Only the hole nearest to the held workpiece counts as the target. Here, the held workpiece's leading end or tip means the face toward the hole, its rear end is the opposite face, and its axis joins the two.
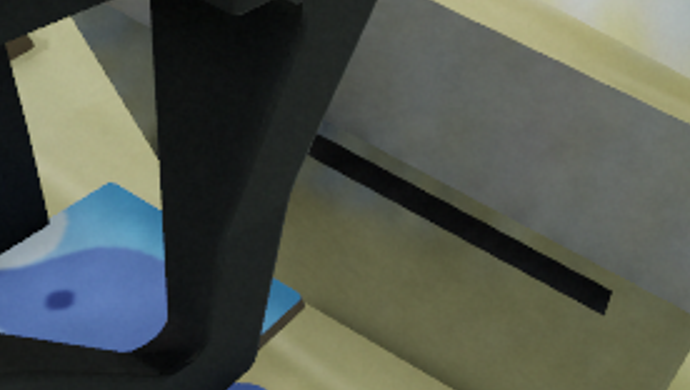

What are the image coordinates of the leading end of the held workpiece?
(207, 241)
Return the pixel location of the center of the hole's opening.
(399, 191)
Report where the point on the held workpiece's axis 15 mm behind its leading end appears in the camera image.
(118, 308)
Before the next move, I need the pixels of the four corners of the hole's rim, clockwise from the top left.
(203, 72), (612, 291), (604, 316), (219, 107)
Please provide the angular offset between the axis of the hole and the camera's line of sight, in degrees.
62
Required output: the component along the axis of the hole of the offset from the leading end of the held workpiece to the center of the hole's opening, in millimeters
13.4
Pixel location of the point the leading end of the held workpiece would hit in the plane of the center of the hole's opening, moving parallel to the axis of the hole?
(274, 191)
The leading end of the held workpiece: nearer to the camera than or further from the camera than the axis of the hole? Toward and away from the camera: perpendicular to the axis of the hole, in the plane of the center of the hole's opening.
further
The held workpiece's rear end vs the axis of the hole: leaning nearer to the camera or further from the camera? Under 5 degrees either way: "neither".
neither
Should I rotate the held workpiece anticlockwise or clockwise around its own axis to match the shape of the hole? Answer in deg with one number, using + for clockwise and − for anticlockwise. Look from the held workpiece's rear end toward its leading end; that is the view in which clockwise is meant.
0
